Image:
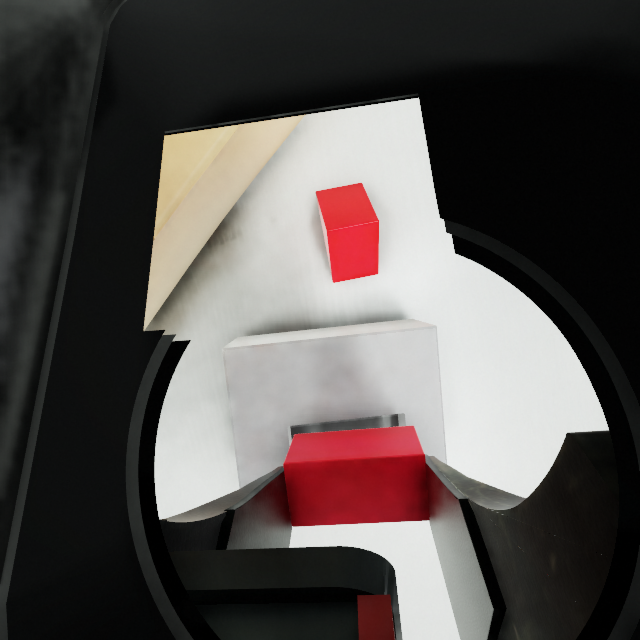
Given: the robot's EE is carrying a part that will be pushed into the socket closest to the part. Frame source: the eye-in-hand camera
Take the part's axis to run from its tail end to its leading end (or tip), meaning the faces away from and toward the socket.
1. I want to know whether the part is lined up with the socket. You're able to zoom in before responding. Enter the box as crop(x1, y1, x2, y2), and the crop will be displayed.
crop(180, 330, 450, 600)
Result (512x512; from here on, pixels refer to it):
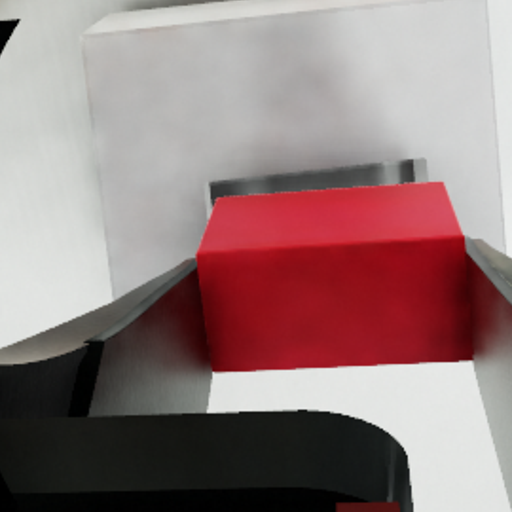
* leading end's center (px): (334, 241)
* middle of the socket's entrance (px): (321, 226)
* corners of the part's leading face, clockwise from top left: (216, 196), (444, 179), (453, 287), (229, 300)
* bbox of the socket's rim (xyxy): [203, 157, 436, 295]
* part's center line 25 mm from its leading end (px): (334, 306)
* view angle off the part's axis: 27 degrees
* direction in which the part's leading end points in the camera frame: [0.09, -0.13, 0.99]
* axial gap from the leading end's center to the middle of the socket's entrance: 12.1 mm
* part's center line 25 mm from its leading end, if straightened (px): (351, 300)
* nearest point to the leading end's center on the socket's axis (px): (327, 249)
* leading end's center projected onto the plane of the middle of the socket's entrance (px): (327, 219)

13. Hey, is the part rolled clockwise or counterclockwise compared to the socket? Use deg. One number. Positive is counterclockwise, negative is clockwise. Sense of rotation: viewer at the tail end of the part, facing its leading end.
+1

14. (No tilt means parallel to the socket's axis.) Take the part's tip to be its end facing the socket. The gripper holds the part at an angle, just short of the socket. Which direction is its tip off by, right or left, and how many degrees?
Right, 8 degrees

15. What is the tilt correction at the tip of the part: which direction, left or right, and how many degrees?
Left, 8°
